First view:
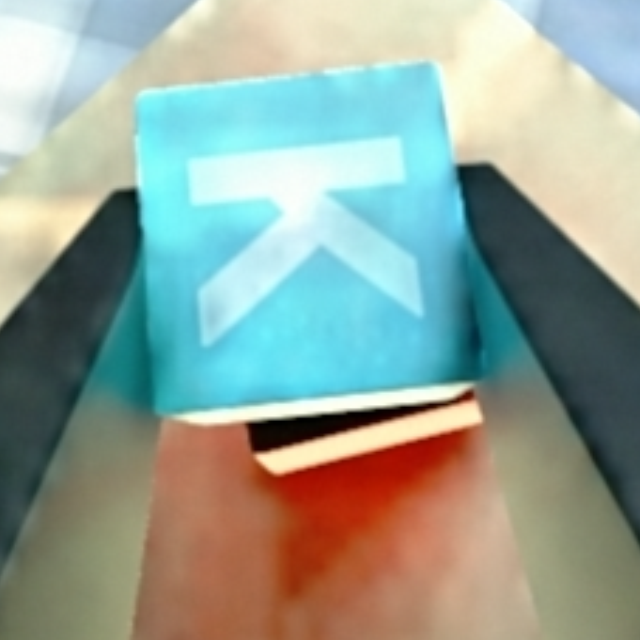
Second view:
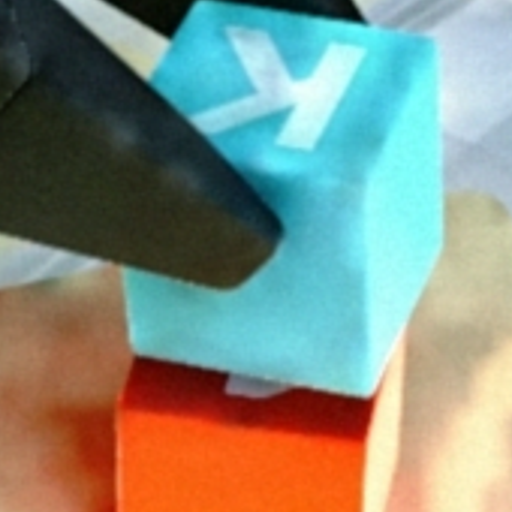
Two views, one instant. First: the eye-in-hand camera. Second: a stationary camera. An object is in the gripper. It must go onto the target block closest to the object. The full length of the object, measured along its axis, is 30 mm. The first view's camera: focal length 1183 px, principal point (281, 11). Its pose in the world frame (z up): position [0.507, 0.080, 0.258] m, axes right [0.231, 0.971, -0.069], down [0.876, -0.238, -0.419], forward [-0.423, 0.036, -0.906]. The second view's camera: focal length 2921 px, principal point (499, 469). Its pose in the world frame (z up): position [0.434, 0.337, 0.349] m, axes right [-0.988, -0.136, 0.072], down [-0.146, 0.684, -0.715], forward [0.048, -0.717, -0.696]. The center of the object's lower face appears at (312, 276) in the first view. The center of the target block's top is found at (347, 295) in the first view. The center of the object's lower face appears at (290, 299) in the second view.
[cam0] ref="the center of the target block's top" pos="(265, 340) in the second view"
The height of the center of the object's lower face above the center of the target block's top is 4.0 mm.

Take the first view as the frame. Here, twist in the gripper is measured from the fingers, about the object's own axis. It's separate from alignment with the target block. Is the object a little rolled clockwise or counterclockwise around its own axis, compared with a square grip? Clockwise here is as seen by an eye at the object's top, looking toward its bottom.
counterclockwise
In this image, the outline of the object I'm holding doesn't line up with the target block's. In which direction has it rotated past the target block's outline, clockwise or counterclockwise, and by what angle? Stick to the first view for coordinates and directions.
Clockwise, 8°.
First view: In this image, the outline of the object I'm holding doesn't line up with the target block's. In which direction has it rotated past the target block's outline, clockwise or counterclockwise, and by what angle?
Clockwise, 8°.
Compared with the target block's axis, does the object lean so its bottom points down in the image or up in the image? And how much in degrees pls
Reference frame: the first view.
up, 4°
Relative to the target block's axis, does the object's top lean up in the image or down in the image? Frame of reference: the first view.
down
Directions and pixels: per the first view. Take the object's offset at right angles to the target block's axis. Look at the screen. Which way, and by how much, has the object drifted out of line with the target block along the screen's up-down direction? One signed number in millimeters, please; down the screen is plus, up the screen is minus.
-1.4 mm
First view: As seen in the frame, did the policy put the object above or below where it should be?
Above
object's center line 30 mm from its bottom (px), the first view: (302, 229)
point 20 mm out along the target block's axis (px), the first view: (343, 255)
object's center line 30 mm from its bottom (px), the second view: (276, 90)
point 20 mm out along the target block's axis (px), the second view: (268, 208)
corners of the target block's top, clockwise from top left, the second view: (169, 243), (409, 278), (368, 444), (112, 407)
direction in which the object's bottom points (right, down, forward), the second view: [0.00, 0.73, 0.69]
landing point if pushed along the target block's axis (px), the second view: (289, 324)
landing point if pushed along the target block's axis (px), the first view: (313, 284)
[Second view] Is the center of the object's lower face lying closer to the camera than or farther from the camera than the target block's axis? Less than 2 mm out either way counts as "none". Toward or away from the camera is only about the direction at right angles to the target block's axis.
farther
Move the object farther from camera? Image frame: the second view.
No
